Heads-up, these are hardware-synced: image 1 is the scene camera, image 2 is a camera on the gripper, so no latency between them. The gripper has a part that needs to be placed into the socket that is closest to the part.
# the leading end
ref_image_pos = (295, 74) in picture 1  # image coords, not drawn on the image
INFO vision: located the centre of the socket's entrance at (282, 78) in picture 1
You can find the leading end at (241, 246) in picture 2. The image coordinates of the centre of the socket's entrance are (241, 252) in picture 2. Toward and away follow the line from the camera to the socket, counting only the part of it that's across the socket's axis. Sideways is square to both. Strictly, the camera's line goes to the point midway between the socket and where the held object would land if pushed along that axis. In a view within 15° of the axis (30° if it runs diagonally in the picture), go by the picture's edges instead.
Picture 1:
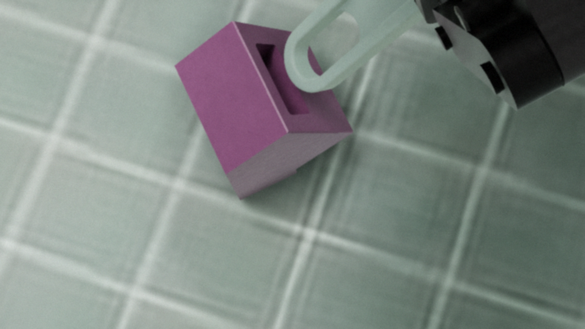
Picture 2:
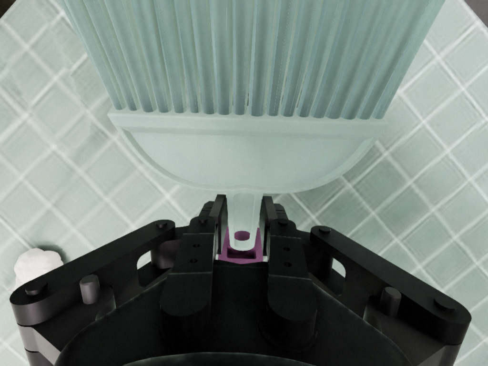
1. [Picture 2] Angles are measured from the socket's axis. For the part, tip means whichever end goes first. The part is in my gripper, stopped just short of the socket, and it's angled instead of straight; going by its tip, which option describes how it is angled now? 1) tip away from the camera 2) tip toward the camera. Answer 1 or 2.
1

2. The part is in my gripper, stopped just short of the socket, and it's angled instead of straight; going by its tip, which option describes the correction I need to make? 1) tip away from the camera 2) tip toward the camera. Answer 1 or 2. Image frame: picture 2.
2

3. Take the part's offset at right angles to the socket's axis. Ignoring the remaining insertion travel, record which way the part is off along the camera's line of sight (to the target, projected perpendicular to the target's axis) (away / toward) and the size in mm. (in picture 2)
Away, 4 mm

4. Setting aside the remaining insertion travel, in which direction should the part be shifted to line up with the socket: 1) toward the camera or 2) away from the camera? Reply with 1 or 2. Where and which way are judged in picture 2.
1
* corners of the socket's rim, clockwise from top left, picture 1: (253, 41), (275, 45), (311, 115), (289, 114)
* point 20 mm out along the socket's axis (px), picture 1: (333, 42)
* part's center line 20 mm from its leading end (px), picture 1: (337, 37)
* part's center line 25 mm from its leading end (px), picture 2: (242, 232)
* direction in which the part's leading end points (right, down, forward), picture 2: [-0.03, 0.65, 0.76]
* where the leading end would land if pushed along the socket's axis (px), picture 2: (241, 248)
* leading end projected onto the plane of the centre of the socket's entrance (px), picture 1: (289, 79)
